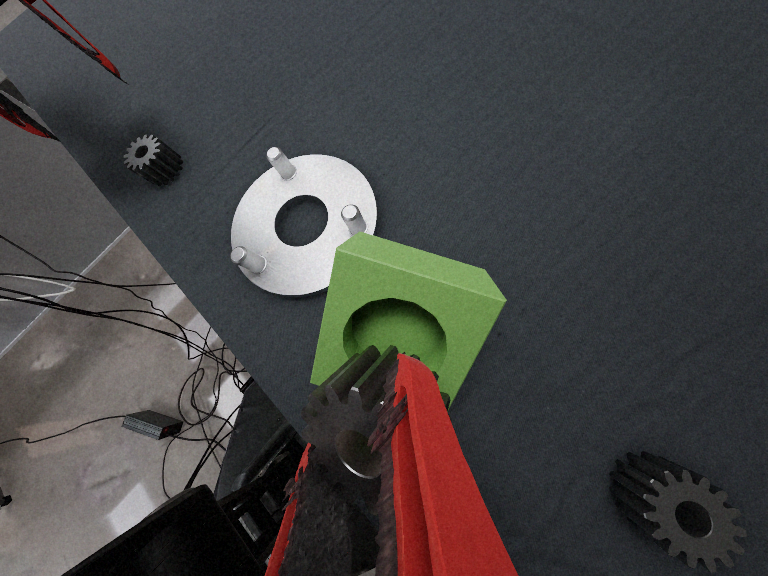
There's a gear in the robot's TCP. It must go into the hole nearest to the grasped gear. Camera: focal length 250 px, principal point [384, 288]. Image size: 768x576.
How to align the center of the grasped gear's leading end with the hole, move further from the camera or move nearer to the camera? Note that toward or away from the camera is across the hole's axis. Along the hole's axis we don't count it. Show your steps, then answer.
Leading end at [393, 397], hole at [393, 345]
Gap along the axis ≈ 23.9 mm
Pushed straight in, it lands at [399, 356]
Its miss has a component of 9.1 px further from the camera
Scale that way ≈ 1.82 px/mm
Offset = 9.1 / 1.82 = 5.0 mm
=> Nearer
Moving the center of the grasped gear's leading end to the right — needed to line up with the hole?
No
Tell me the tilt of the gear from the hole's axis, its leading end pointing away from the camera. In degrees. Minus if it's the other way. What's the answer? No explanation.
+4
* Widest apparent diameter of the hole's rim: 106 px
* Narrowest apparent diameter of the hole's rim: 87 px
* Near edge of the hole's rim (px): [401, 298]
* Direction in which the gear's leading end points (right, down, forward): [0.43, -0.24, 0.87]
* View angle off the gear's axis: 44°
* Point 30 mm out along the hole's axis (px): [383, 397]
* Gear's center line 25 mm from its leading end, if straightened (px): [383, 467]
